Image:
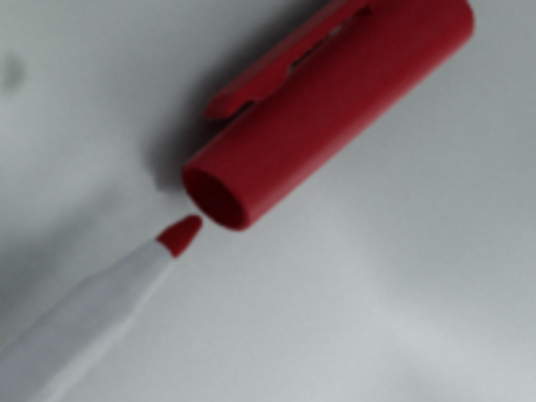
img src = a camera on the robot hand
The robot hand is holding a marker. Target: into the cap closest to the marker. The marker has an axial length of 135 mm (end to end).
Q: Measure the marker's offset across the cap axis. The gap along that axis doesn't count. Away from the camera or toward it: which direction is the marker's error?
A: Toward the camera.
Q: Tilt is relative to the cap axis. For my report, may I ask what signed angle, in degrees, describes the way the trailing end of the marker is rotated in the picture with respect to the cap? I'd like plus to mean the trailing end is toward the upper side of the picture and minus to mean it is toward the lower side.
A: -2°
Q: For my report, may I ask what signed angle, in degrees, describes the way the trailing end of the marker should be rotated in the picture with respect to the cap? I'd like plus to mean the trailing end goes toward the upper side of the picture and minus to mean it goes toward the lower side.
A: +2°
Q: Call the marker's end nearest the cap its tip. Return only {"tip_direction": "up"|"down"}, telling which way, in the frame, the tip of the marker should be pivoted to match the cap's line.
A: {"tip_direction": "down"}
